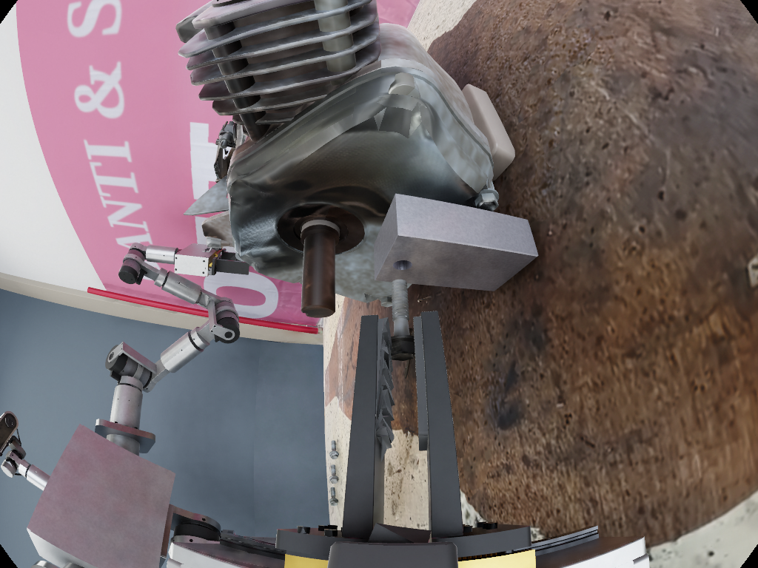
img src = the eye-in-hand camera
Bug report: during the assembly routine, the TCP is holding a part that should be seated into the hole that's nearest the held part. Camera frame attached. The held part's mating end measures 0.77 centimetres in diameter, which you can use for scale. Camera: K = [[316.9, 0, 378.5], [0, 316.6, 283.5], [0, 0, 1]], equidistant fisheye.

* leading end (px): (399, 283)
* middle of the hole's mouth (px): (402, 265)
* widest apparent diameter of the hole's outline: 20 px
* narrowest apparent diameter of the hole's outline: 9 px
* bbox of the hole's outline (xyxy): [392, 260, 412, 269]
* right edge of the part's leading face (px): (407, 283)
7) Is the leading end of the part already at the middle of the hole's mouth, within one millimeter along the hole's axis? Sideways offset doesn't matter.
no
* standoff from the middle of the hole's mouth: 7.9 mm
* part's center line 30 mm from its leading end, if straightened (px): (402, 344)
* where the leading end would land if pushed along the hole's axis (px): (398, 269)
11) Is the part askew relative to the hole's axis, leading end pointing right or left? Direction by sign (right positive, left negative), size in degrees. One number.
0
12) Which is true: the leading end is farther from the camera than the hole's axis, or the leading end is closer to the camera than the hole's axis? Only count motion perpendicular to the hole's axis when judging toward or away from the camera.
farther
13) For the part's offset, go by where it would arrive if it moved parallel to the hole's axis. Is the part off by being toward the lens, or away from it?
Away from the lens, 3.9 mm.
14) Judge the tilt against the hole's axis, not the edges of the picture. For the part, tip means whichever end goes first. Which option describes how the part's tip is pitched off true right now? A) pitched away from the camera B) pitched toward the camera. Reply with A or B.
A
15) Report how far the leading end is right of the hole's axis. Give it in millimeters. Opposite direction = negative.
-2.1
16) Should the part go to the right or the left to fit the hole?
It should go to the right.
